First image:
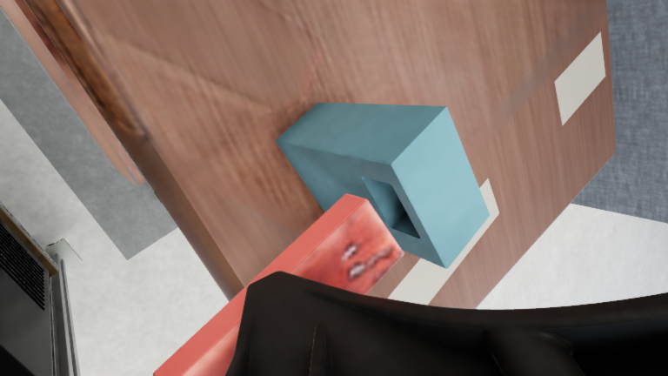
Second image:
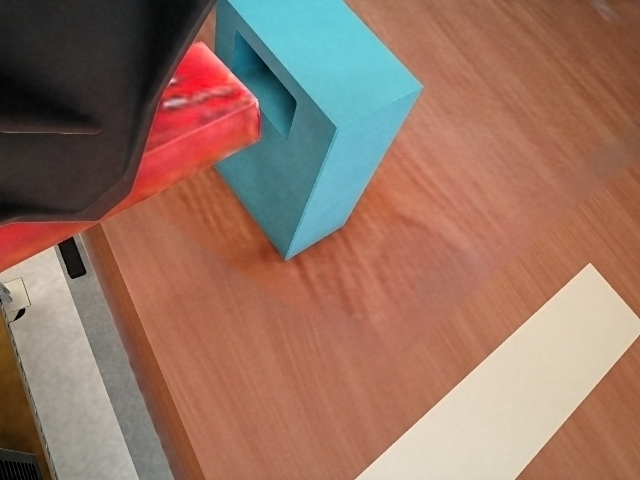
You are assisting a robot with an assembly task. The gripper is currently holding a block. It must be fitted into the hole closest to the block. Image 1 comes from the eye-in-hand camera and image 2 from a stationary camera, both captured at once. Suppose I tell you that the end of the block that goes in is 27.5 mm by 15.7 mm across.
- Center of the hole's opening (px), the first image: (391, 208)
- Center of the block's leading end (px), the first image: (376, 222)
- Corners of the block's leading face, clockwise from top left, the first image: (346, 191), (368, 197), (407, 254), (383, 243)
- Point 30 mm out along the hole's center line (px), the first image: (337, 266)
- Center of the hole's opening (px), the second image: (262, 86)
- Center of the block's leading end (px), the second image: (232, 90)
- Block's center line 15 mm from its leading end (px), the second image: (184, 112)
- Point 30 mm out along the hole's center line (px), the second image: (166, 126)
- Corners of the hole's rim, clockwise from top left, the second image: (235, 28), (297, 101), (287, 141), (231, 74)
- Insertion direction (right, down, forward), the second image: [0.77, -0.47, 0.44]
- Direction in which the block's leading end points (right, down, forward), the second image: [0.78, -0.50, 0.37]
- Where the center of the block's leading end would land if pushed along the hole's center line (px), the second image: (259, 79)
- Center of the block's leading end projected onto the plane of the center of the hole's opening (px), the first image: (391, 205)
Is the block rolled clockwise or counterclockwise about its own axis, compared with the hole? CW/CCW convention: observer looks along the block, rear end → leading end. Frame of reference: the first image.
Counterclockwise
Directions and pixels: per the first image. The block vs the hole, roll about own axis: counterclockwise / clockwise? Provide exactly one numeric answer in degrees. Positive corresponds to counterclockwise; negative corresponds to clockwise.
8
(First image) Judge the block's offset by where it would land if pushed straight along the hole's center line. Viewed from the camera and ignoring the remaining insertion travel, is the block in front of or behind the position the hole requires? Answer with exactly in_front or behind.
in_front
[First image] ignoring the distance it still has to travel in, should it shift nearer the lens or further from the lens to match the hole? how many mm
further from the lens, 2.0 mm
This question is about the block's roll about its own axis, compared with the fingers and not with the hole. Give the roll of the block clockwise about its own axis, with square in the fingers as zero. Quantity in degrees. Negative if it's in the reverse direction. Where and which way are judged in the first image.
-11
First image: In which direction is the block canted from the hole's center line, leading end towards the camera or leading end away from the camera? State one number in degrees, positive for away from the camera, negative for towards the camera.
-3
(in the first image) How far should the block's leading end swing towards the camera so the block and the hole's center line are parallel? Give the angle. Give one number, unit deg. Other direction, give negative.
-3
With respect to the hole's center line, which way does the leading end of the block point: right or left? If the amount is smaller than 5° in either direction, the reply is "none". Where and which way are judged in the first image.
none
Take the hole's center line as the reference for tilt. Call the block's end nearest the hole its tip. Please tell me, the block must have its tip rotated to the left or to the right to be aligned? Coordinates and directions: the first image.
To the left.
